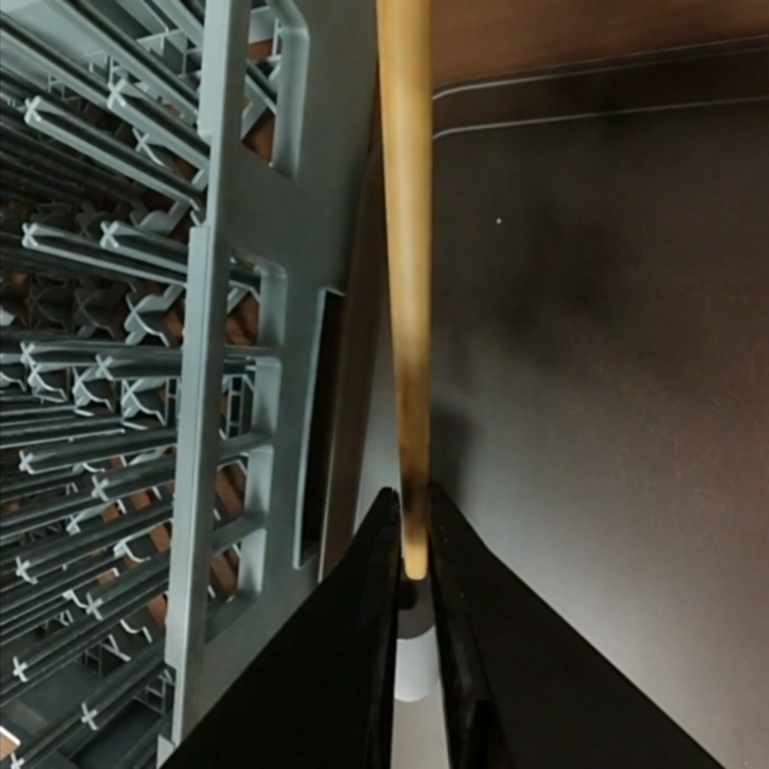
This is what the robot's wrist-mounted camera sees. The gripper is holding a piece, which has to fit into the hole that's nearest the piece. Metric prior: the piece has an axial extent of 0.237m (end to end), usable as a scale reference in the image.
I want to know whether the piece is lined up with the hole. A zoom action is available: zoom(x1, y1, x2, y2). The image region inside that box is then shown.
zoom(340, 530, 460, 650)
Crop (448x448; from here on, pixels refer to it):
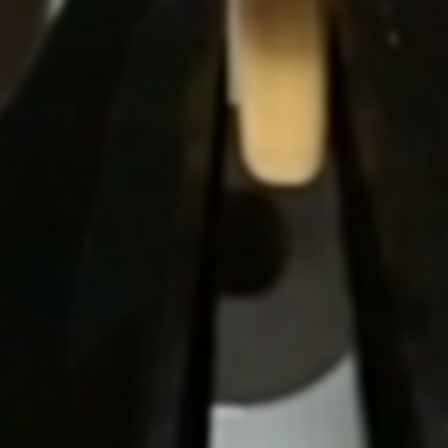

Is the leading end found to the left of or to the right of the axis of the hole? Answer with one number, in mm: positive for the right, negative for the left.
4.9
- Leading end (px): (283, 148)
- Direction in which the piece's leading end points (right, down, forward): [0.06, 0.84, 0.54]
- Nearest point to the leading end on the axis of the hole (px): (229, 177)
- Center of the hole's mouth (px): (234, 241)
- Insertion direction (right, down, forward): [0.07, 0.84, 0.53]
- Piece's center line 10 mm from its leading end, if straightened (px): (281, 82)
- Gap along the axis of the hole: 10.6 mm
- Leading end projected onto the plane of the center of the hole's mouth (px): (285, 212)

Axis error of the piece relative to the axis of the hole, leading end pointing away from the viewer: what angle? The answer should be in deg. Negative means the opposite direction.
0

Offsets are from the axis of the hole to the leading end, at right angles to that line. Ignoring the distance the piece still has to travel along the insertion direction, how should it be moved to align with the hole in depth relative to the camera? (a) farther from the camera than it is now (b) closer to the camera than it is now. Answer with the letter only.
b

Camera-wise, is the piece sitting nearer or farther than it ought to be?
farther
